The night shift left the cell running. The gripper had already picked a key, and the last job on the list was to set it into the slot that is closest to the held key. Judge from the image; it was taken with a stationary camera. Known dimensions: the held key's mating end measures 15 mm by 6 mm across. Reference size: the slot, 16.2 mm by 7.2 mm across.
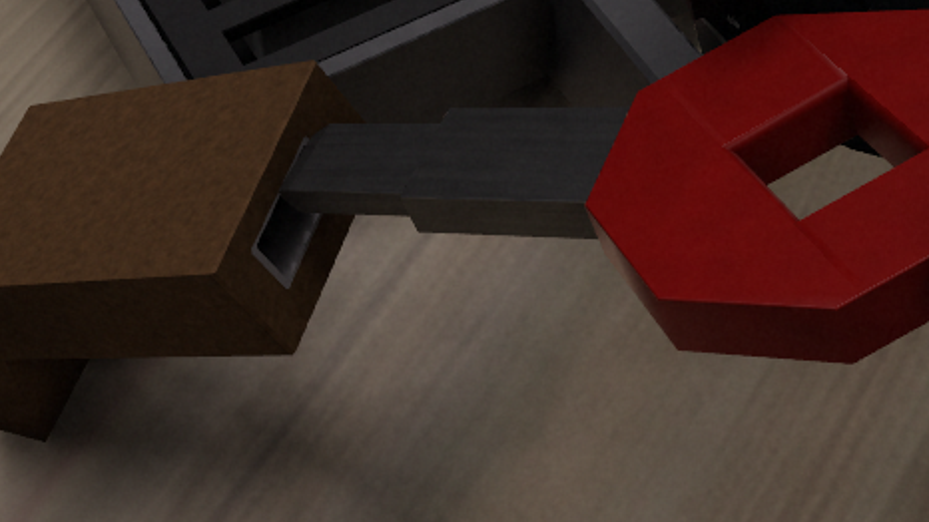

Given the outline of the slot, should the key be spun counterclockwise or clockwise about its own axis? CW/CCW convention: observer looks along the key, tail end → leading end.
counterclockwise
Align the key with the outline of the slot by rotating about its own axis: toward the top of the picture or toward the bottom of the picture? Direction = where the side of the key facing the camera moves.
down
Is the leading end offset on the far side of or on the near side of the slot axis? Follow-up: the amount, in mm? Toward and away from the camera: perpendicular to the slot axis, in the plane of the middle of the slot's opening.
1.4 mm to the near side
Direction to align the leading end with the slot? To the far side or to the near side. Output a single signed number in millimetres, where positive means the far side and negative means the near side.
+1.4
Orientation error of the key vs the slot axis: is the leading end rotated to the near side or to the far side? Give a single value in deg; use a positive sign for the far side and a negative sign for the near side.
-4
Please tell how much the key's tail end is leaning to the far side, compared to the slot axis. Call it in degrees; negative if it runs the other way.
+4
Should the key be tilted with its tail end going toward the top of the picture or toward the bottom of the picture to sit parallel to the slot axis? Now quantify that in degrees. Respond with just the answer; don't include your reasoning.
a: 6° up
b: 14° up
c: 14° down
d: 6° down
a
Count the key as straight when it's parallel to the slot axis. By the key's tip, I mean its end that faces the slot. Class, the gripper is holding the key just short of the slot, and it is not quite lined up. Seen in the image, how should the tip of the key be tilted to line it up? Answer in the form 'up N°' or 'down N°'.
down 6°
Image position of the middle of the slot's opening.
(296, 211)
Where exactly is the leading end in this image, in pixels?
(296, 167)
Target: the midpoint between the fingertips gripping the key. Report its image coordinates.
(820, 222)
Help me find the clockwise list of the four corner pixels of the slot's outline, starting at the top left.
(304, 143), (335, 179), (289, 281), (255, 246)
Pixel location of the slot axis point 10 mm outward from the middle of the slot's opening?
(359, 206)
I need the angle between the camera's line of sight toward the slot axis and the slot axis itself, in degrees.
49
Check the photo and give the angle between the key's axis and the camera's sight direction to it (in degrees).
53
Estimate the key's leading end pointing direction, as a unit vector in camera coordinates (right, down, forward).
[-0.84, -0.04, 0.54]
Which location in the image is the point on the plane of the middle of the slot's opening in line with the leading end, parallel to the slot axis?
(284, 168)
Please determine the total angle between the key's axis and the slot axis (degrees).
7
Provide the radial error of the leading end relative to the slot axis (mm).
5.6
